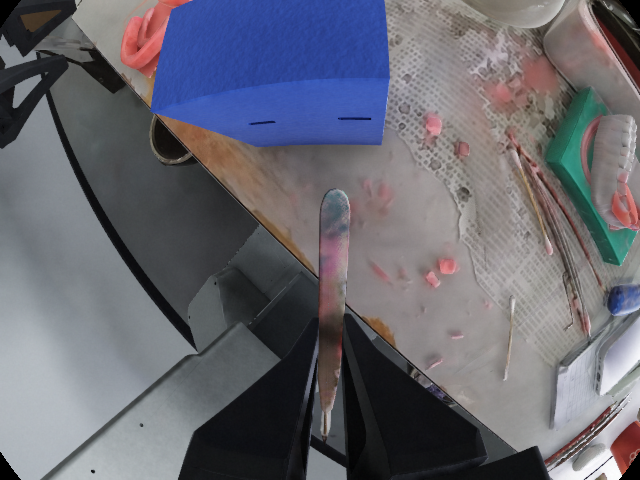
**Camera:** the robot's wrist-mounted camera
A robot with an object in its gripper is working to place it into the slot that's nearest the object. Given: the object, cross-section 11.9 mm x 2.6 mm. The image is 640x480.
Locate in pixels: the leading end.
(335, 188)
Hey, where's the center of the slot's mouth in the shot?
(354, 118)
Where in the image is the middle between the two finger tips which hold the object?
(330, 326)
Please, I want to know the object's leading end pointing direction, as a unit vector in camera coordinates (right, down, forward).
[0.03, -0.99, -0.14]
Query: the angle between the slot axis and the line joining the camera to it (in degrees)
74
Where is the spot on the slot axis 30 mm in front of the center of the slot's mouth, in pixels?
(353, 195)
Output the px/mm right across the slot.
2.6
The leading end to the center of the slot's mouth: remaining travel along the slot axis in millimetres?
28 mm
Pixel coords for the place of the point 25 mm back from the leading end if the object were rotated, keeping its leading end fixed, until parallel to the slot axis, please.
(333, 251)
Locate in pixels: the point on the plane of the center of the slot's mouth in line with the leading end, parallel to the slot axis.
(337, 119)
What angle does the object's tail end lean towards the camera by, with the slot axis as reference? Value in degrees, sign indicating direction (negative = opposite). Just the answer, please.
2
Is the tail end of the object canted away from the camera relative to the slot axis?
no
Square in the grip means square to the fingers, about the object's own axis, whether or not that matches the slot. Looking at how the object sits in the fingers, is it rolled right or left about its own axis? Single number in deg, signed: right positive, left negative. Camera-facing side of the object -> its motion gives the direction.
-3
